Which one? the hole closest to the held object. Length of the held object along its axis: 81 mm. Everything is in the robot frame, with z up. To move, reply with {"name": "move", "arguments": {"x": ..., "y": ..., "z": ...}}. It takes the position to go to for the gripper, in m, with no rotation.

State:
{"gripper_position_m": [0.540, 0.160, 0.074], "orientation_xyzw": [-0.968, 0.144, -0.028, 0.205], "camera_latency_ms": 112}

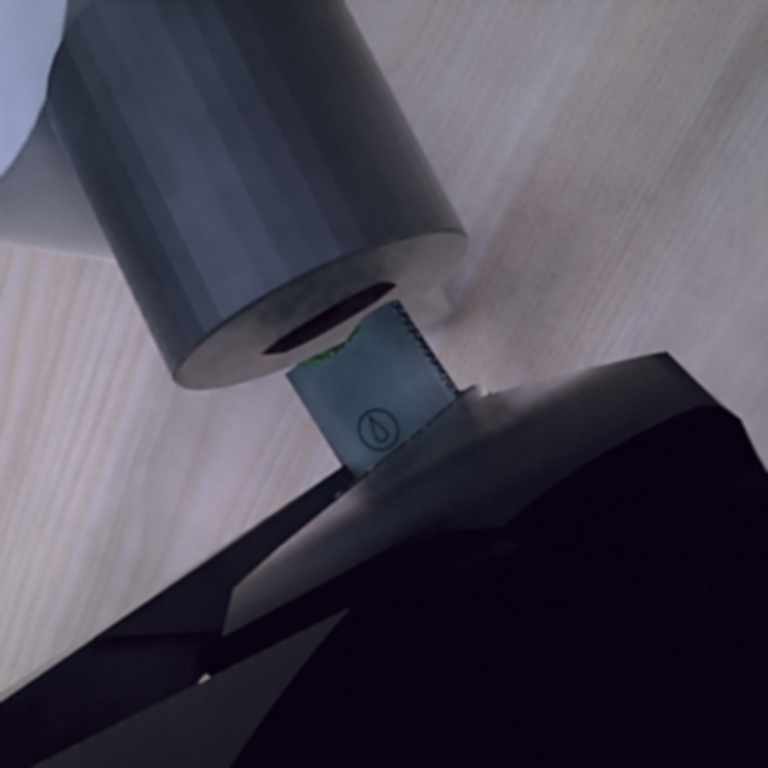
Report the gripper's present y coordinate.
0.160 m
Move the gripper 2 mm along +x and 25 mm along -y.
{"name": "move", "arguments": {"x": 0.542, "y": 0.135, "z": 0.074}}
